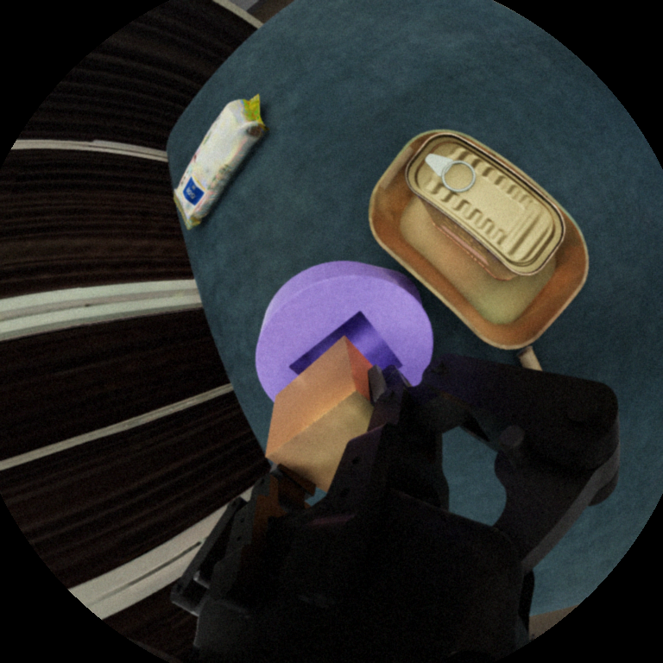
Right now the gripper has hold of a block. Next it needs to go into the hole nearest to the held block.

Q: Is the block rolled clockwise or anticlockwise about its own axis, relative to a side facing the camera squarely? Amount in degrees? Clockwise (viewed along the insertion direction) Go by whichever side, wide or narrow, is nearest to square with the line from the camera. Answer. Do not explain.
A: Anticlockwise, 33°
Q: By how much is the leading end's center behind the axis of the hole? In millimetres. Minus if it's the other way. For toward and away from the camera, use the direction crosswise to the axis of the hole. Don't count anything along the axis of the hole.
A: 0
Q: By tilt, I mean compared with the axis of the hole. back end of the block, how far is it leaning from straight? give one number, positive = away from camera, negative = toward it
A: -9°
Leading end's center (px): (338, 394)
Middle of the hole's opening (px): (349, 365)
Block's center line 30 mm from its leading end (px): (344, 428)
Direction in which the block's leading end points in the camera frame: [-0.08, -0.34, 0.94]
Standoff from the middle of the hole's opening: 23 mm
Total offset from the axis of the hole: 11 mm
